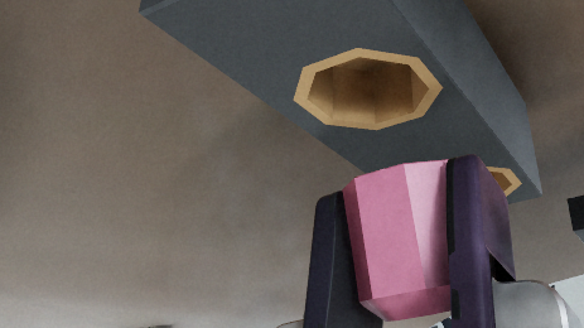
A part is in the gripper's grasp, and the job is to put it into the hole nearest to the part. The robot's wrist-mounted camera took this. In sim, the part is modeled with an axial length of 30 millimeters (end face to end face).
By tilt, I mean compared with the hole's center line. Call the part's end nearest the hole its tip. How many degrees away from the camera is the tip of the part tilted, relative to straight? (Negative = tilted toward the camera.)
-13°

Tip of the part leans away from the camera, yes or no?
No

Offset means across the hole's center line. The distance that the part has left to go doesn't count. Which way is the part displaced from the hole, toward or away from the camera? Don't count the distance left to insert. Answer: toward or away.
toward

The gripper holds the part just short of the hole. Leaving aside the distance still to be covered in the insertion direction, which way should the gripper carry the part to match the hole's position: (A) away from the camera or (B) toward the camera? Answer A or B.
A

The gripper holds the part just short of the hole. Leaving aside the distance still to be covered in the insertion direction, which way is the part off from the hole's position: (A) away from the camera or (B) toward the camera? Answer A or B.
B

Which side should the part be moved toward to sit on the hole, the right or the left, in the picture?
left

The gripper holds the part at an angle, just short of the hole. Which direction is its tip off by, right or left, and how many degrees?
Left, 7 degrees

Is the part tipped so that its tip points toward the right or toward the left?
Its tip points toward the left.
